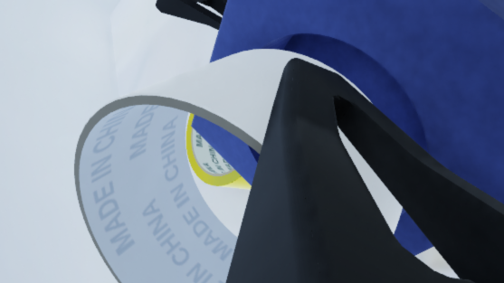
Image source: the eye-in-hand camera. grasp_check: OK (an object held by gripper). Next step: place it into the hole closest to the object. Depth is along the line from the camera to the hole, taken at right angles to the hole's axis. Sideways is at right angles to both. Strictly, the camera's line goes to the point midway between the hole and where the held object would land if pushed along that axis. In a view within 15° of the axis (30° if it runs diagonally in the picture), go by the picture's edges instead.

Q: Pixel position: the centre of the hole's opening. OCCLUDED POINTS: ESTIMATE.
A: (317, 140)
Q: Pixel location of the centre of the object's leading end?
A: (275, 173)
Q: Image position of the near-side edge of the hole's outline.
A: (392, 76)
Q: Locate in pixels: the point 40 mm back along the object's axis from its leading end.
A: (203, 244)
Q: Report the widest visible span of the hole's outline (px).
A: 218 px
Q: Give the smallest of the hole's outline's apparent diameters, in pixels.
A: 160 px
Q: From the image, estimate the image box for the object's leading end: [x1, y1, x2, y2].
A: [180, 49, 404, 272]
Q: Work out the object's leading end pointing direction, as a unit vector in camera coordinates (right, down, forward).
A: [0.50, -0.43, 0.75]
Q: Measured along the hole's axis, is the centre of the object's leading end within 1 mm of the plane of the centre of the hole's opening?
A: no
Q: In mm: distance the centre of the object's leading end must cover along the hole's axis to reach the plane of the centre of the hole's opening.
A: 30 mm
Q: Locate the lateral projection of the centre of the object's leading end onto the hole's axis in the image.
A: (271, 181)
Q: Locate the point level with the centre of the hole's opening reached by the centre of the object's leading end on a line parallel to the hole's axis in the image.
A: (322, 132)
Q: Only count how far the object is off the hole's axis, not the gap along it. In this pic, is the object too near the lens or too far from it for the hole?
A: Too near
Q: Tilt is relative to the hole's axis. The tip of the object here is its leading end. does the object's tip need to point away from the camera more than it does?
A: no
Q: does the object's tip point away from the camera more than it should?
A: yes
